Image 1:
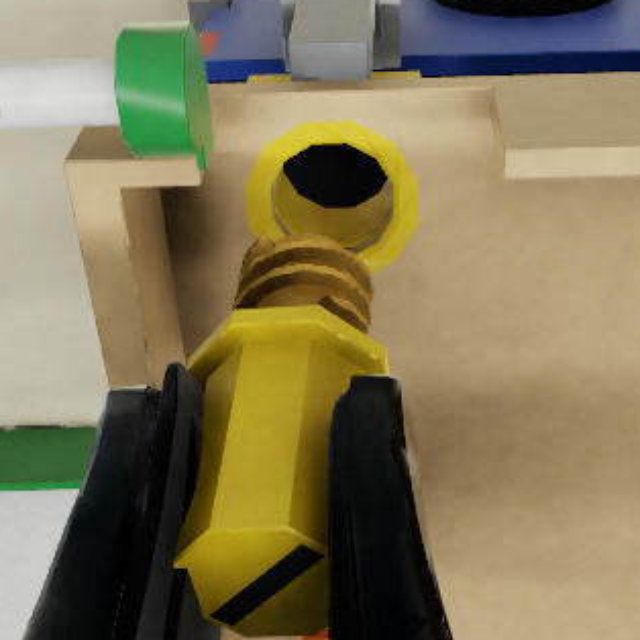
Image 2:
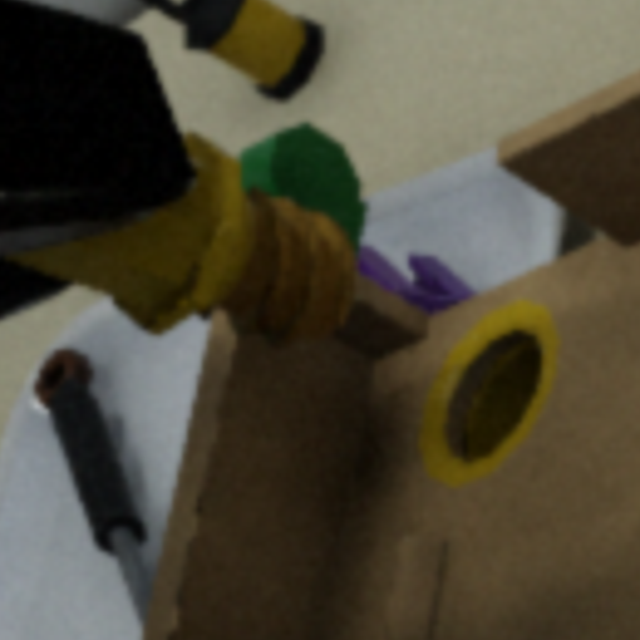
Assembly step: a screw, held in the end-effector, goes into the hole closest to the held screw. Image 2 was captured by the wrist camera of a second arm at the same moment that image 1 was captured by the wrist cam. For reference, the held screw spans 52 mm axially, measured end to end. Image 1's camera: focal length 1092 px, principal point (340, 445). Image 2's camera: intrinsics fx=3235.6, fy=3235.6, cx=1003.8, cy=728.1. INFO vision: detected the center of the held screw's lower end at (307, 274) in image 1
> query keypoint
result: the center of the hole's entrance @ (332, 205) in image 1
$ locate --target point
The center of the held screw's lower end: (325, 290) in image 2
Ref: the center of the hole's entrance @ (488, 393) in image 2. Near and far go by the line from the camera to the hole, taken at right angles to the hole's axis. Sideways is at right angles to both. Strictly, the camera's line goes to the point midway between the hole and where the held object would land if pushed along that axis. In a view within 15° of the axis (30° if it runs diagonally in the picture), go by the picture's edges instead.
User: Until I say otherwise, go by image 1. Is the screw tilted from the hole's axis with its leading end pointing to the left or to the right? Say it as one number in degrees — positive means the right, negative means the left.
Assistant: 1
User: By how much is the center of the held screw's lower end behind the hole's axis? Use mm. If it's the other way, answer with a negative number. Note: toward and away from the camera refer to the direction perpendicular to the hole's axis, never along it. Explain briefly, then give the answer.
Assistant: Image 1: leading end at (307, 274), hole at (332, 205)
Image 2: leading end at (325, 290), hole at (488, 393)
Let g be the gap along the axis, d the offset away from image 1's camera, and s the offset to the right in image 1
s ≈ -2.5 mm
In image 1 it looks 9.5 mm out along the axis: 0.43 g + 0.9 d + 0.01 s = 9.5
In image 2 it looks 24.3 mm out along the axis: 0.86 g - 0.23 d - 0.46 s = 24.3
Solving: g = 26.4 mm, d = -2.0 mm
=> -2.0
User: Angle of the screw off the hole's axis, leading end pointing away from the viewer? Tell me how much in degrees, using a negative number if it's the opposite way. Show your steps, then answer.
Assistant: Leading end at (307, 274)
50 mm back along its center line: (267, 570)
If it were straight, that would be at (277, 518)
The difference has a component of 56.4 px away from the viewer
At about 7.12 px/mm, that's 56.4 / 7.12 = 7.9 mm
Its tail end leans asin(7.9 / 50) = 9° that way, so its leading end points toward the viewer
=> -9
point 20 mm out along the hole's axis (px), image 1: (326, 267)
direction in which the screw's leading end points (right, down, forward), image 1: [0.06, -0.73, 0.68]
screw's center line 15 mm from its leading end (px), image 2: (228, 253)
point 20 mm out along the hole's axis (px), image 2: (372, 325)
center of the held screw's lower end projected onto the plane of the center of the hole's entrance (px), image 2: (480, 381)
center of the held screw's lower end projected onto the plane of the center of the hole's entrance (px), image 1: (317, 190)
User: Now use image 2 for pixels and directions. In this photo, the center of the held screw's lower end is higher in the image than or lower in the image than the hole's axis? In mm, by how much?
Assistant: 0.8 mm higher
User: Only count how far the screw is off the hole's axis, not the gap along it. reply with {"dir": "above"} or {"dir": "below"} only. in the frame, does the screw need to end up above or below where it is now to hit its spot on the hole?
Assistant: {"dir": "below"}
